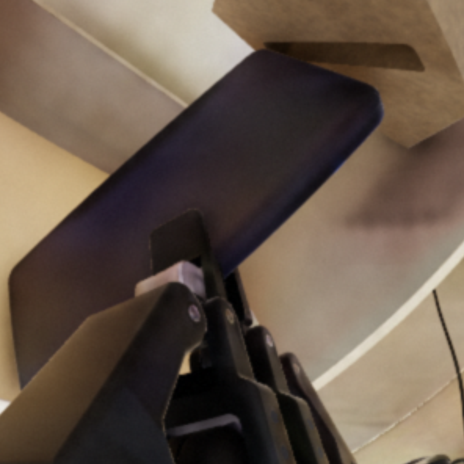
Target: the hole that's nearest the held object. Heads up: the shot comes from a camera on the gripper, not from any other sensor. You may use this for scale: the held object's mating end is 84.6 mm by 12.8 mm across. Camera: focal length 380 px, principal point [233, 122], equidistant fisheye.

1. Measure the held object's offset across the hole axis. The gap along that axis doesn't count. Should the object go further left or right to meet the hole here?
right

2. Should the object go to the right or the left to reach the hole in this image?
The right

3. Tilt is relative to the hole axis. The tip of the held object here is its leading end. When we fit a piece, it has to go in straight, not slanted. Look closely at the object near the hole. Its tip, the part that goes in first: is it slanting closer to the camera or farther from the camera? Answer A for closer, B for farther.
B

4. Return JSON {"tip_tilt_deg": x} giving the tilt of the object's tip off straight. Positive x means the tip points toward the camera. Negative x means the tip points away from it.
{"tip_tilt_deg": -3.2}

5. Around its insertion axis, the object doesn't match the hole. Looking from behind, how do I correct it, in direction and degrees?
Counter-clockwise by 4.0°

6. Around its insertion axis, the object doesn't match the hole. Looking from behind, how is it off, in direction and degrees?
Clockwise by 4.0°

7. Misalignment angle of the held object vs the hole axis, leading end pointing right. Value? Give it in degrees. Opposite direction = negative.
17.6

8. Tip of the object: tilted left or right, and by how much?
Right by 17.6°
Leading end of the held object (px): [316, 70]
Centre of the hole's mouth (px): [332, 53]
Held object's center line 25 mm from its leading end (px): [276, 107]
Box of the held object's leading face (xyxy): [262, 44, 386, 107]
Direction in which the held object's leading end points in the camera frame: [0.73, -0.66, 0.17]
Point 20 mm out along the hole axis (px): [313, 90]
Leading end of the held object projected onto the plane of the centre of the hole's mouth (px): [327, 50]
